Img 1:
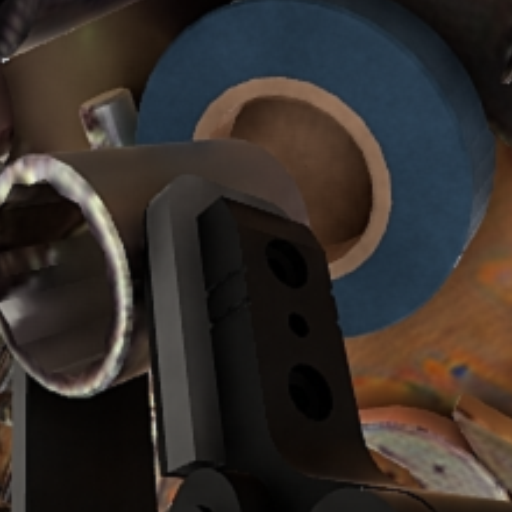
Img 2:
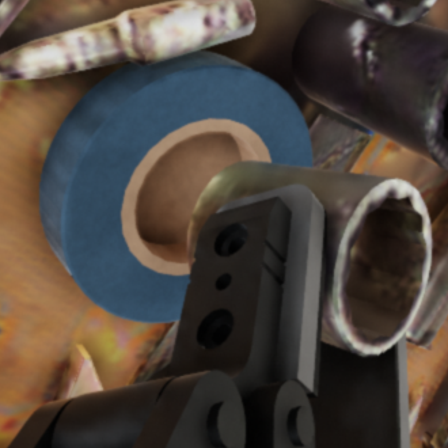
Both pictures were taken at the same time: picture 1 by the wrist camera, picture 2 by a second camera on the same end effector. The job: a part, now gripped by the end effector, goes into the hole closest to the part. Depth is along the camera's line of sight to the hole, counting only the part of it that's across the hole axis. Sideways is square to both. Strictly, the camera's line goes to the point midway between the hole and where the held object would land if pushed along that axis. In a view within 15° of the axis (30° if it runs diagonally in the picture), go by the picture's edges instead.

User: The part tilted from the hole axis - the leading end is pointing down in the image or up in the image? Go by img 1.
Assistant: Down
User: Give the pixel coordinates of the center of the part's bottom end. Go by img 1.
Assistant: (232, 233)
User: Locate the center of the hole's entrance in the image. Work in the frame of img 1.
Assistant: (282, 187)
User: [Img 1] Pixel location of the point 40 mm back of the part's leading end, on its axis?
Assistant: (47, 280)
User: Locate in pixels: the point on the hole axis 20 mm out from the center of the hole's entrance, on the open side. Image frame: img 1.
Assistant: (232, 232)
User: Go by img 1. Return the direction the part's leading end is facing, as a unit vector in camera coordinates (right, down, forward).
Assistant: [0.71, -0.23, 0.66]
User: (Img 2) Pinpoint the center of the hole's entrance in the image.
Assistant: (202, 198)
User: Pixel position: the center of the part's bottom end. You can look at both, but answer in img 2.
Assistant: (241, 230)
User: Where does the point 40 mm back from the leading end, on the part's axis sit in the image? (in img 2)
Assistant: (388, 266)
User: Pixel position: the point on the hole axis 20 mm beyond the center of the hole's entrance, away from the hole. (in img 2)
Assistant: (244, 232)
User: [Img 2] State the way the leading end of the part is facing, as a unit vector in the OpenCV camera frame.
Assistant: [-0.81, -0.06, 0.59]
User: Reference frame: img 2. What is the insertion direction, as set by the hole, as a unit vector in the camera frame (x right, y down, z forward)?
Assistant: [-0.63, -0.28, 0.72]
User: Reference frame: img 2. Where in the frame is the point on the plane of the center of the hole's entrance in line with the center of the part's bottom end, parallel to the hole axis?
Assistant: (201, 197)
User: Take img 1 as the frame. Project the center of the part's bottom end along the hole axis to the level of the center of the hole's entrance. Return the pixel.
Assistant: (281, 189)
